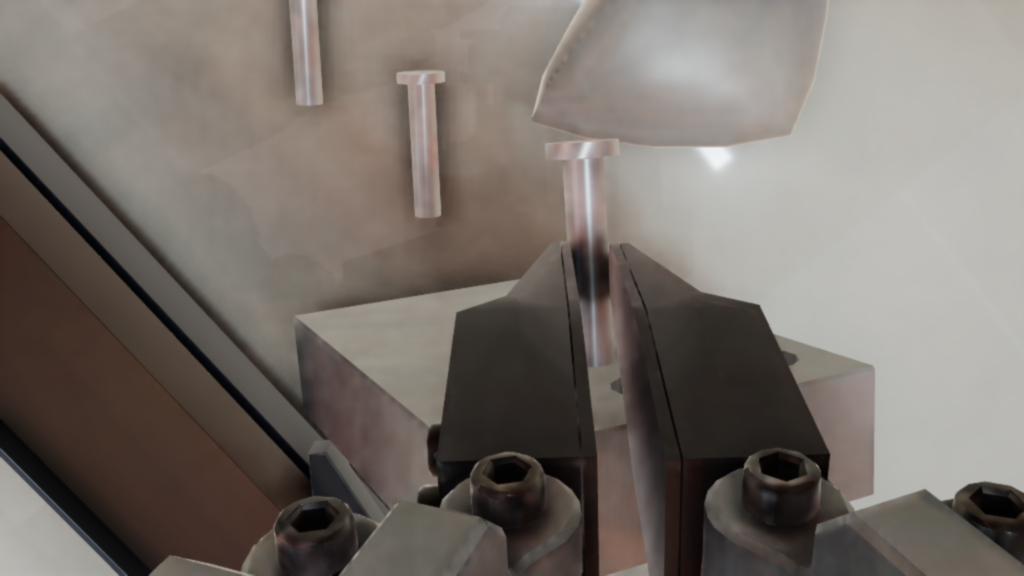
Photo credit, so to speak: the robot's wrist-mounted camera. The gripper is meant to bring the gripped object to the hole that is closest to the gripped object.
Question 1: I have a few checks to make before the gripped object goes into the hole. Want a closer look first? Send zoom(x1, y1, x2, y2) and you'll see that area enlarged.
zoom(390, 130, 780, 520)
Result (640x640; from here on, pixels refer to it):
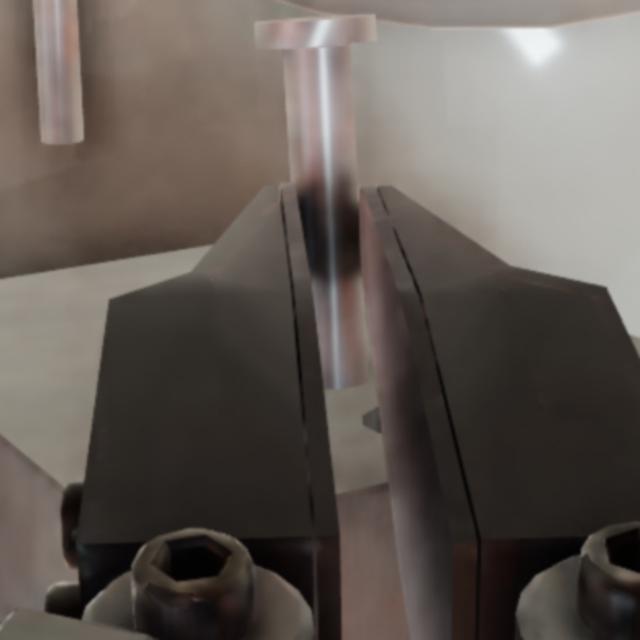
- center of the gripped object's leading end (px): [335, 381]
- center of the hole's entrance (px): [419, 418]
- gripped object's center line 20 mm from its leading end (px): [322, 142]
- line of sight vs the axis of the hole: 72 degrees
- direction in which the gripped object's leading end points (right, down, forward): [0.07, 0.98, 0.17]
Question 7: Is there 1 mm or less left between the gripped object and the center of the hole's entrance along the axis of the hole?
no
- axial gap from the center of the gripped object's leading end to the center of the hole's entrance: 4.2 mm
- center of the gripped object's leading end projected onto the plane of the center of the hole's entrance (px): [338, 429]
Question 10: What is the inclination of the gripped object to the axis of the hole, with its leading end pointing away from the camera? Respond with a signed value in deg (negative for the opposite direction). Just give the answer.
-3
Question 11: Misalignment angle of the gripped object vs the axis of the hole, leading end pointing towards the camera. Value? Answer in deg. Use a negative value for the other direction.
3
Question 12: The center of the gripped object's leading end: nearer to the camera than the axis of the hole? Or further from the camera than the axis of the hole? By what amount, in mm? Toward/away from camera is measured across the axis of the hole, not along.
2.2 mm nearer
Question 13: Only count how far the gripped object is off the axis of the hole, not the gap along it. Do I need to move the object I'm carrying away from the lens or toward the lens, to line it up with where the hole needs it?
I need to move it away from the lens.
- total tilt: 3 degrees
